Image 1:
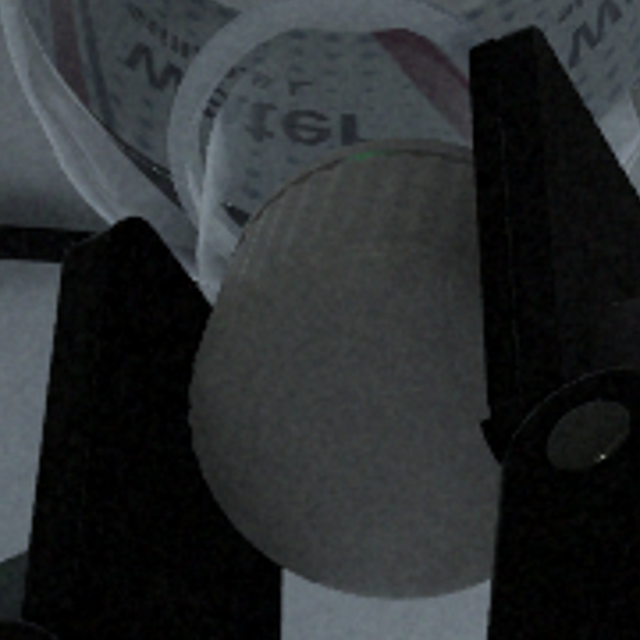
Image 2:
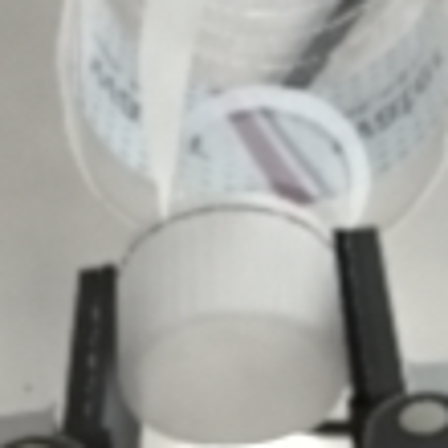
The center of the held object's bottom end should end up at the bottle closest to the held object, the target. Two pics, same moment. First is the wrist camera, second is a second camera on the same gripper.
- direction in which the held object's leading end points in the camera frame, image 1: [0.09, -0.41, 0.91]
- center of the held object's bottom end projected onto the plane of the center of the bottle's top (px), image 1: [412, 270]
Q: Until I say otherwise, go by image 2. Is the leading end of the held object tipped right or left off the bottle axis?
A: left
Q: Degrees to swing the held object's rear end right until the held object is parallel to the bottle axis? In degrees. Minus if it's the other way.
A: -3
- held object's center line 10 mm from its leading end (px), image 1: [399, 377]
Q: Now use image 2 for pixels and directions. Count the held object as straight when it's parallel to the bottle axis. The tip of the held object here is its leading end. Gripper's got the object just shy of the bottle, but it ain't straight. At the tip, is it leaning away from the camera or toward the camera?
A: Toward
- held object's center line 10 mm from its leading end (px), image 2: [232, 332]
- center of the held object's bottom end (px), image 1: [413, 315]
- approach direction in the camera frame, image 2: [-0.08, -0.62, 0.78]
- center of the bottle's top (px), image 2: [265, 254]
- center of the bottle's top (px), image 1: [346, 269]
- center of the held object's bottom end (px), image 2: [229, 270]
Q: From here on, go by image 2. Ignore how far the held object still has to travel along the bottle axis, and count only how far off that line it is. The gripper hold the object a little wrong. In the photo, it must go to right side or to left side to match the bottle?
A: Right side
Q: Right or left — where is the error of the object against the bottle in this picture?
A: Left
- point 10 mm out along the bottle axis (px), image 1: [346, 347]
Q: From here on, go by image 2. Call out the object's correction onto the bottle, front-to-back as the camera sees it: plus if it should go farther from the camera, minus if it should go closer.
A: +2 mm
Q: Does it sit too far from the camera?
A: No.
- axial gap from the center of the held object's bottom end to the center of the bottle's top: 6 mm
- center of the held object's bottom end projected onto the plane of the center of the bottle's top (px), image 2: [230, 243]
